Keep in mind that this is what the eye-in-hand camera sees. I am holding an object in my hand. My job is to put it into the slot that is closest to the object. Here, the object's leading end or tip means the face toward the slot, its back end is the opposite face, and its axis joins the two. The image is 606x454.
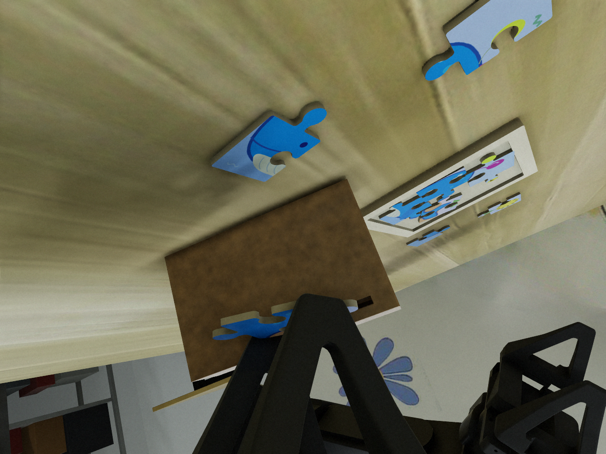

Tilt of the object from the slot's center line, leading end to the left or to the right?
right

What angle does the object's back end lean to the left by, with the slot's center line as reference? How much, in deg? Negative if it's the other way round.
6

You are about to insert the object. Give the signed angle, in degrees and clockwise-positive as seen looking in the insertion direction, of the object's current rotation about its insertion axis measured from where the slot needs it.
+8°

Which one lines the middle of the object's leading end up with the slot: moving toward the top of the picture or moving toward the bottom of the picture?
up

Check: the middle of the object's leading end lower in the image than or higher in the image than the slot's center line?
lower

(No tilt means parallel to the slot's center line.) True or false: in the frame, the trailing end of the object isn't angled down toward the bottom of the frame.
True

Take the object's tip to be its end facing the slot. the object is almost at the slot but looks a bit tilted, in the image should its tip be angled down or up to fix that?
its tip should be angled up.
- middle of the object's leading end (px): (298, 328)
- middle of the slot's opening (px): (315, 320)
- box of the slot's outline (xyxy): [260, 295, 373, 344]
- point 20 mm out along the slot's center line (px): (303, 319)
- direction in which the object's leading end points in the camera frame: [0.35, 0.39, 0.85]
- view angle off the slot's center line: 13°

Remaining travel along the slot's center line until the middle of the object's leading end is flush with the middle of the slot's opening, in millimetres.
Can't tell exactly from nearly end-on: probably 18 to 37 mm. A look from the side would help.
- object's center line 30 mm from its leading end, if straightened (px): (270, 327)
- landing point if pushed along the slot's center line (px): (316, 328)
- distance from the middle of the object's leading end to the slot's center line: 3.5 mm
